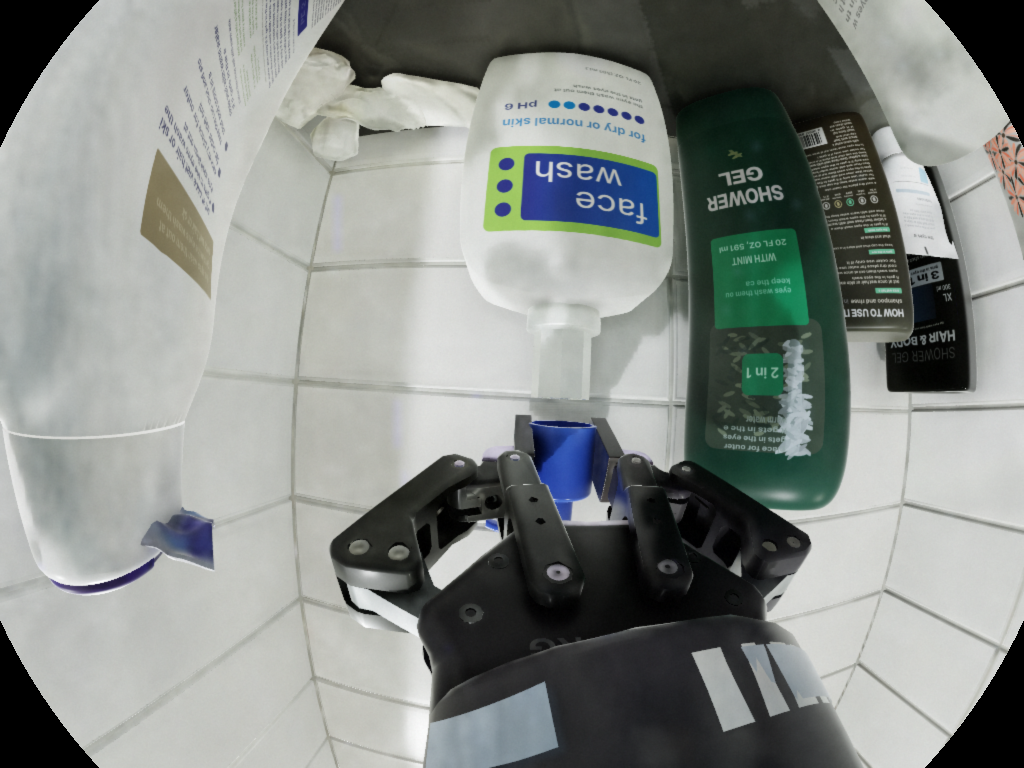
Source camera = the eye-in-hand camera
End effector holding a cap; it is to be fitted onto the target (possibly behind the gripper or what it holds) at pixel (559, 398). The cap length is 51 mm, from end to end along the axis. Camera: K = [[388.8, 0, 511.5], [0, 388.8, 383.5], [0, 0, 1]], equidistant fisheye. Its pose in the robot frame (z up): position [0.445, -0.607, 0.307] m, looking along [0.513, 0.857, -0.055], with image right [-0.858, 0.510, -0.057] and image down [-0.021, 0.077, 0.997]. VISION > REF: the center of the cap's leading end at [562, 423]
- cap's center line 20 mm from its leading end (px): [559, 469]
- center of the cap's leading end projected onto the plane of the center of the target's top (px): [563, 398]
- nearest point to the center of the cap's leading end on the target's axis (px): [558, 423]
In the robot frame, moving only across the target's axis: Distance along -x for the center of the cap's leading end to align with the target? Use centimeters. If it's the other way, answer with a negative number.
-0.14
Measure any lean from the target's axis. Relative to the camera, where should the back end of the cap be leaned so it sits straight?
Toward the camera
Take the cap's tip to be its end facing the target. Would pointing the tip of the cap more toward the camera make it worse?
Yes
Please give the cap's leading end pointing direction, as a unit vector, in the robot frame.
[-0.02, -0.06, -1.00]
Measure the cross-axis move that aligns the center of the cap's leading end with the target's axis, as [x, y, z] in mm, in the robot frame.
[1.4, -0.9, 0.0]
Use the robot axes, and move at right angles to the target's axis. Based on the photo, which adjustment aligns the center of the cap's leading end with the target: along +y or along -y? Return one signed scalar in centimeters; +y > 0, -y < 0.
-0.09
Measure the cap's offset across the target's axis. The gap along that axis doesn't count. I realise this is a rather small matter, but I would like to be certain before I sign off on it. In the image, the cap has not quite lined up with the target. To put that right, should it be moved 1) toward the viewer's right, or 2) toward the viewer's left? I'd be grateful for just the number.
2
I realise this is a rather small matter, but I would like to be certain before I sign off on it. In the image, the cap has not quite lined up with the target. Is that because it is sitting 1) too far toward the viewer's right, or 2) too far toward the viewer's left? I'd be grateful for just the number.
1
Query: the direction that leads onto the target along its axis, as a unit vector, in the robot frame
[0.00, 0.00, -1.00]
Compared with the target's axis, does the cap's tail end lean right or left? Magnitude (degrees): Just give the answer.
0°
